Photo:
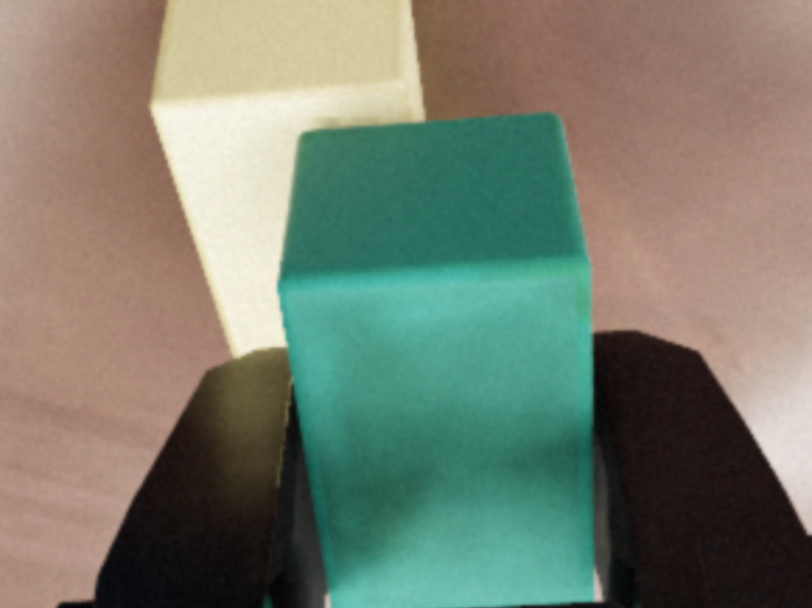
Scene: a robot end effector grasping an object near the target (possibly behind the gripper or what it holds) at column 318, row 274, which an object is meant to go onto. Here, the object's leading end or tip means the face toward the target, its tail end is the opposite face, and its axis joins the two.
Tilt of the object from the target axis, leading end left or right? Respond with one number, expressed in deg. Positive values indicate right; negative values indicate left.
0.6

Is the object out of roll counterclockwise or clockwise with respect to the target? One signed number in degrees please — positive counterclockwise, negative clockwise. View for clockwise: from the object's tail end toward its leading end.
-1.2

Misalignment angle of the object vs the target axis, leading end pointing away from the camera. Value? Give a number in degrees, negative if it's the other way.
13.8

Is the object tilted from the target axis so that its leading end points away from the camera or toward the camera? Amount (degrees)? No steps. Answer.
away, 13.8°

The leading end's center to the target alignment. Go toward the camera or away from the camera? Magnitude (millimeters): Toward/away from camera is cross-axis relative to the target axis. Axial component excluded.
toward, 0.7 mm

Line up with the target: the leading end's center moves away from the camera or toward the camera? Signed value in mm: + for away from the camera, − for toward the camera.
-0.7

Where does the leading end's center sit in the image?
x=446, y=335

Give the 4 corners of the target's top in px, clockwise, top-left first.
x=144, y=103, x=409, y=81, x=453, y=407, x=249, y=420

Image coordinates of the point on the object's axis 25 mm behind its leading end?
x=453, y=484

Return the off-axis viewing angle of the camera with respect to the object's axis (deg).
38.6°

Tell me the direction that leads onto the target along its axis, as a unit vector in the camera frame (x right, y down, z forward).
[-0.01, -0.74, 0.68]

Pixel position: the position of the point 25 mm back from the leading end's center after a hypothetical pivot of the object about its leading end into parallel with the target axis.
x=453, y=519

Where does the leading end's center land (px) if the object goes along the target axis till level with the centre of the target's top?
x=444, y=278
